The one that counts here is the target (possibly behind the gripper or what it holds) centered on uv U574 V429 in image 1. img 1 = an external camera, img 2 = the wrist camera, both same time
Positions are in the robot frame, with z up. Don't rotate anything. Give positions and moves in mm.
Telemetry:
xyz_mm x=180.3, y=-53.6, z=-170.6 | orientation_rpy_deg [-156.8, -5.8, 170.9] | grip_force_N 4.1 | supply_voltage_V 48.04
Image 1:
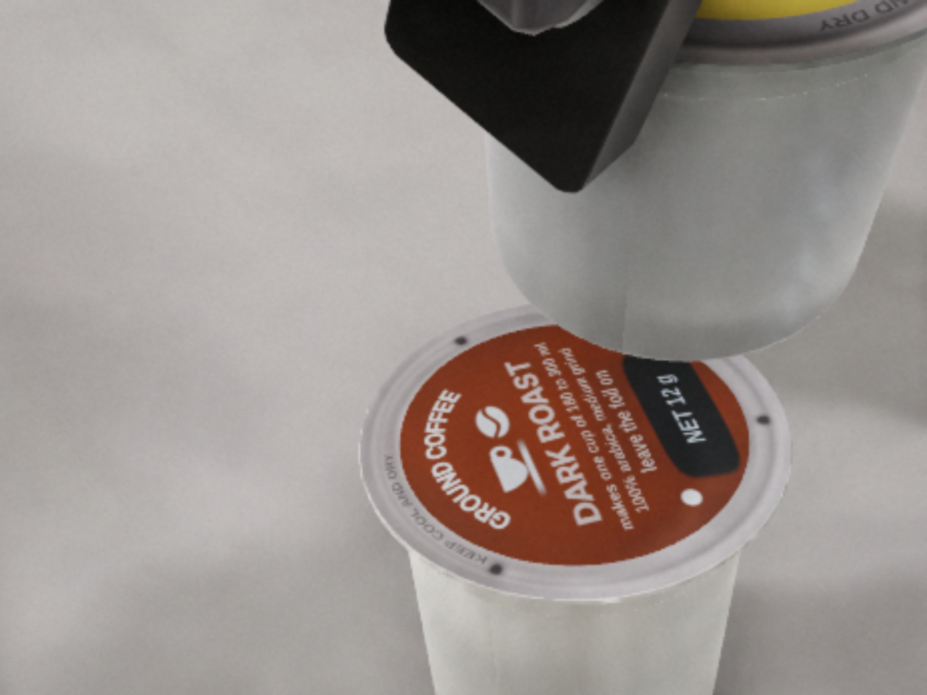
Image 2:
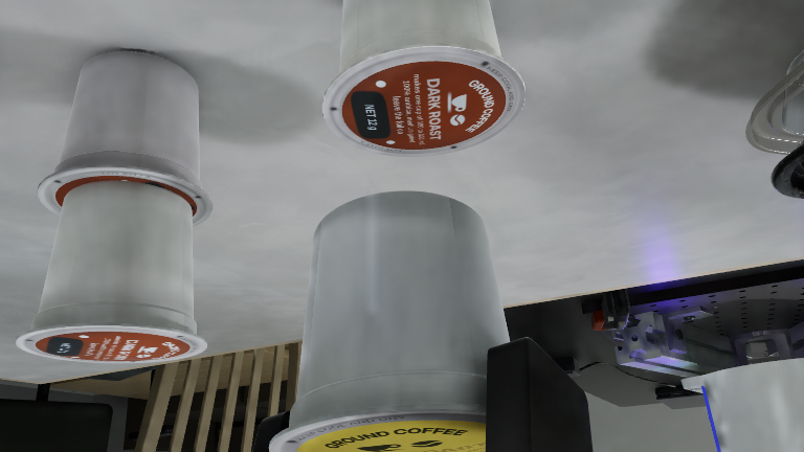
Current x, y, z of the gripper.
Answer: x=180.3, y=-53.6, z=-170.6
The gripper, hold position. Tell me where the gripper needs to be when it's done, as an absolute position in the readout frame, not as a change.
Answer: x=180.3, y=-53.6, z=-170.6
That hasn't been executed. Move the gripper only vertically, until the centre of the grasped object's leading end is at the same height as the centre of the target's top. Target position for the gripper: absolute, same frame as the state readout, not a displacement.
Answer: x=180.3, y=-53.6, z=-206.1
